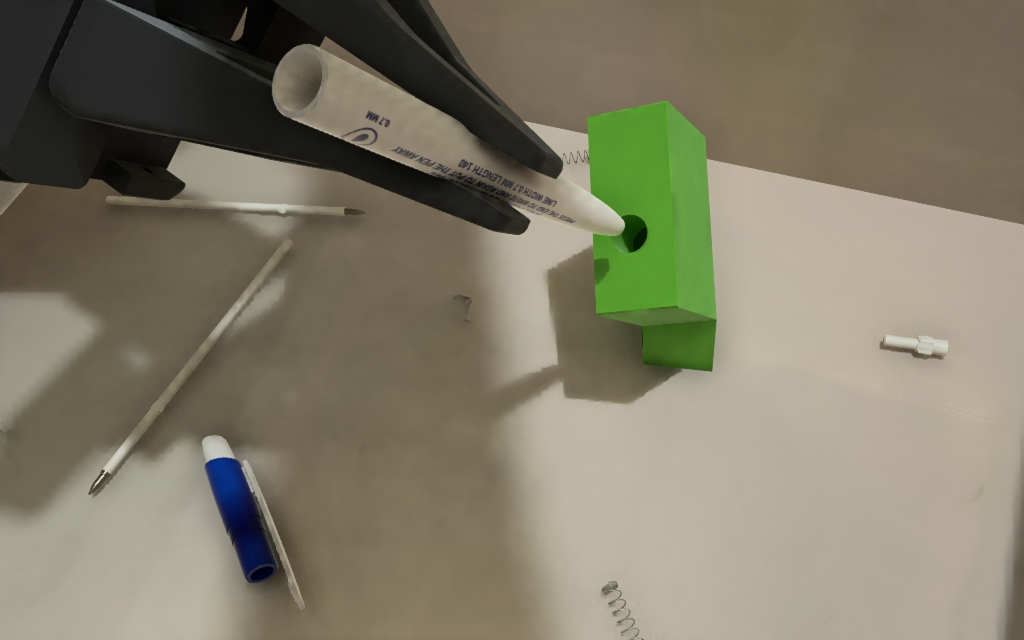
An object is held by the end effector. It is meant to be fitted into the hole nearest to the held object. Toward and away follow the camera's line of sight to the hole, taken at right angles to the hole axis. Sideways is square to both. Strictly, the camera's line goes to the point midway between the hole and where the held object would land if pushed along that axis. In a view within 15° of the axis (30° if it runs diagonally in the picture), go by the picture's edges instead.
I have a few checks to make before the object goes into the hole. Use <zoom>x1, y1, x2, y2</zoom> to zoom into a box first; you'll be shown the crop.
<zoom>570, 160, 690, 280</zoom>
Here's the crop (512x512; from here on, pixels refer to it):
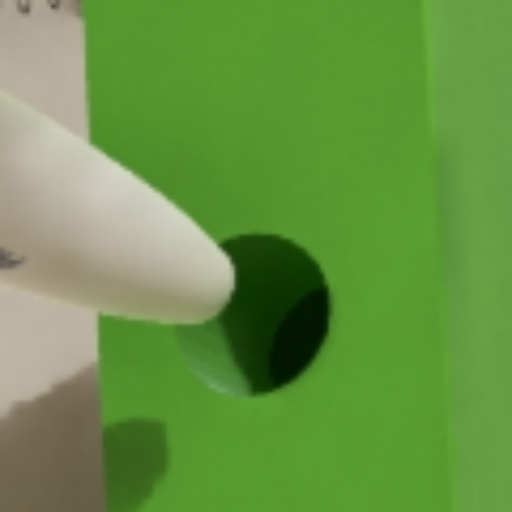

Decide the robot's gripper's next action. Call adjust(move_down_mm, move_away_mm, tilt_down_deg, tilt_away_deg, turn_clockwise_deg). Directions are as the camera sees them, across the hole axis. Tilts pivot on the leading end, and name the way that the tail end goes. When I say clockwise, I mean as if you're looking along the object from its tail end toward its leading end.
adjust(0.2, 1.8, -1, -3, 0)

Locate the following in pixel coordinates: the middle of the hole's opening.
(252, 314)

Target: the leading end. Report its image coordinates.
(198, 284)

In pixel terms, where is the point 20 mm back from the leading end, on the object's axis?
(38, 210)

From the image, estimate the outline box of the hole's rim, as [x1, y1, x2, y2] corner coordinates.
[175, 232, 330, 396]

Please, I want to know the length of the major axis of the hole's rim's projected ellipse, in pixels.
167 px

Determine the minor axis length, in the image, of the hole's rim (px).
151 px

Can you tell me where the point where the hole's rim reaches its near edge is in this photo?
(321, 348)

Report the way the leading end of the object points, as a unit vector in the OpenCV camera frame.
[0.51, 0.10, 0.86]

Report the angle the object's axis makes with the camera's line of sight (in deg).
27 deg

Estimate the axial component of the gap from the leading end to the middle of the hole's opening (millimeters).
13.0 mm

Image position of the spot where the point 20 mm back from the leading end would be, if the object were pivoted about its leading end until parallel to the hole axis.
(55, 214)

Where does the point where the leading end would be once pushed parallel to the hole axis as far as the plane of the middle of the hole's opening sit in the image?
(279, 324)
